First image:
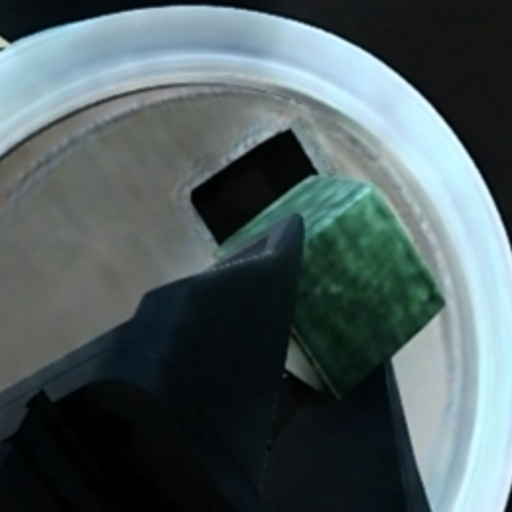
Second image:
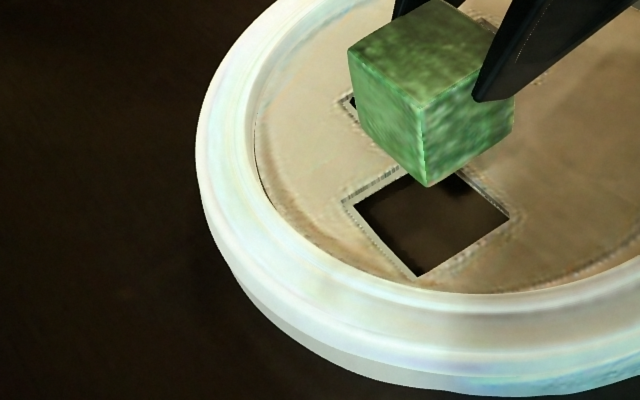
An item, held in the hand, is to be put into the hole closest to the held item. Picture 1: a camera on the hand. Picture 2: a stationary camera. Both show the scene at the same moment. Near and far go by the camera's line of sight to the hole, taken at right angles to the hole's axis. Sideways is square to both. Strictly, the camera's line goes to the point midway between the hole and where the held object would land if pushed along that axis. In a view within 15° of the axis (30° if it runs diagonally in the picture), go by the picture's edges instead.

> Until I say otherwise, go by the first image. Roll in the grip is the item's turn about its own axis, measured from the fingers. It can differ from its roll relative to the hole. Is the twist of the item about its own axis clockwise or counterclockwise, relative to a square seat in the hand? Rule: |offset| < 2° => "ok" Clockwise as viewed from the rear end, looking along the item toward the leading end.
ok

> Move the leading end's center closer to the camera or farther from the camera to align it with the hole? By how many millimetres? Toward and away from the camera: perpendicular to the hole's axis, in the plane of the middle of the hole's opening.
farther, 2.2 mm

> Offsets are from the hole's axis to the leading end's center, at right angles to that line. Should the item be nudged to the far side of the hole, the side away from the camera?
Yes
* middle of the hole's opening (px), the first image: (281, 215)
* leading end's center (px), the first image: (296, 267)
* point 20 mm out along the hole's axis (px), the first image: (315, 225)
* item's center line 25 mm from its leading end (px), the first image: (347, 287)
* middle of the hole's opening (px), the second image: (423, 209)
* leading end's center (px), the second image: (435, 131)
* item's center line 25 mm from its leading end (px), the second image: (429, 61)
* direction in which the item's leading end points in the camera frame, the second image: [0.17, 0.61, 0.77]
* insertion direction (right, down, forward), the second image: [0.18, 0.63, 0.76]
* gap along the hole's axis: 22.0 mm
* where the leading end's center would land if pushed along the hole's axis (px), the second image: (440, 184)
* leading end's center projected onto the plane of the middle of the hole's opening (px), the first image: (259, 251)

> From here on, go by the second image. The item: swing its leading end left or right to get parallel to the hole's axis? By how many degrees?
right, 1°

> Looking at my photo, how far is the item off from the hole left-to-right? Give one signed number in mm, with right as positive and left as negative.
+5.6 mm

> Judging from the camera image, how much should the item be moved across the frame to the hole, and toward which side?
5.6 mm toward the left
